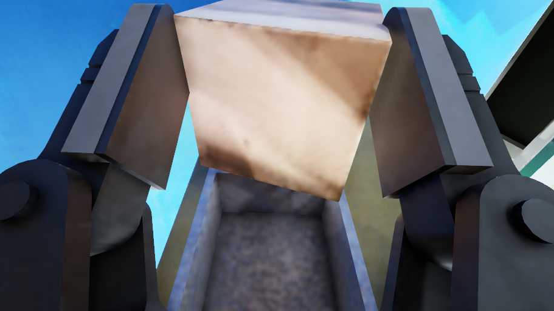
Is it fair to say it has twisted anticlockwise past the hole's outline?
No

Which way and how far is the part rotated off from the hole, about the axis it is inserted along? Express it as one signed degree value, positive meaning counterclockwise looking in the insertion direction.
-17°

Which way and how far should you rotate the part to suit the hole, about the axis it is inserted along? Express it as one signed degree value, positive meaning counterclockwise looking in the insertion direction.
+17°

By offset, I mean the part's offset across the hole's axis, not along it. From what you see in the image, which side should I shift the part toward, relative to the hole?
The left

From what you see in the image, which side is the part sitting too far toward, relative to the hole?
The right

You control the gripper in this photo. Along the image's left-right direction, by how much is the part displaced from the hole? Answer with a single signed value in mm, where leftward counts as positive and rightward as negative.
-1.2 mm

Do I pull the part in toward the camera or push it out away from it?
Pull it in toward the camera, 29.9 mm.

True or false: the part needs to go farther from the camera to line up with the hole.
False

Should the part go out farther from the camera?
No

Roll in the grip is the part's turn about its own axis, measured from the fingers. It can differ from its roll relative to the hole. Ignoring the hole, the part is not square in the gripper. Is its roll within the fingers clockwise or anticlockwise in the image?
Clockwise

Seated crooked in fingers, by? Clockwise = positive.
+15°

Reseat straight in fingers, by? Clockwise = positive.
-15°
